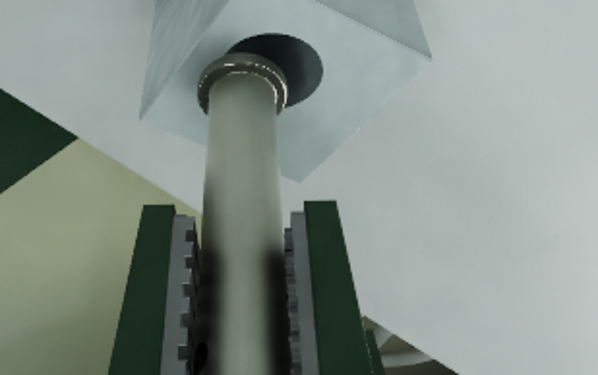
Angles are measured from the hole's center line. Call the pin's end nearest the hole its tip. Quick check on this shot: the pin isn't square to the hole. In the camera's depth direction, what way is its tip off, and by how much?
Away from the camera, 3°
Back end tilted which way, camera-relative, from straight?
Toward the camera.
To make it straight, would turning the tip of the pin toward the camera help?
Yes
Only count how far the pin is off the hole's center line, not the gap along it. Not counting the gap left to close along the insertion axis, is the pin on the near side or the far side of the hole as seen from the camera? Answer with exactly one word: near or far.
far
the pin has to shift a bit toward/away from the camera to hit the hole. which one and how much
toward, 2 mm
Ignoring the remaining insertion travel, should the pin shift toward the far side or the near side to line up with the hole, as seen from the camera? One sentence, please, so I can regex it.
It should shift toward the near side.
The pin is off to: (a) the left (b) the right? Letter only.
a
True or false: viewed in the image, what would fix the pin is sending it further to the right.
True
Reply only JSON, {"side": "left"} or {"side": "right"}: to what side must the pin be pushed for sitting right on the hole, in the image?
{"side": "right"}
